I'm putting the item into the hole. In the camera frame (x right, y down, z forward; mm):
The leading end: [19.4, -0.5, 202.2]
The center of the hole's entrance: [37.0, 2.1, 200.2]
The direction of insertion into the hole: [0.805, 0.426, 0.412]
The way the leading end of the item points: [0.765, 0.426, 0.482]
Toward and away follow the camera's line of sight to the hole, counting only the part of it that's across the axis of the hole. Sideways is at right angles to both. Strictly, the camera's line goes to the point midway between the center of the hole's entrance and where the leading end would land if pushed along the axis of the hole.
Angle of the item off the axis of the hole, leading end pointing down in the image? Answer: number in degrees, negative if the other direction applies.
+1.4
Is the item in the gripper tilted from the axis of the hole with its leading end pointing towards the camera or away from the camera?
away
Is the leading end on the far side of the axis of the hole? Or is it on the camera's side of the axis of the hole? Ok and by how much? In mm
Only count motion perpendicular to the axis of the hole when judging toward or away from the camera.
8.3 mm to the far side
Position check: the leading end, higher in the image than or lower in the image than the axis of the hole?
lower
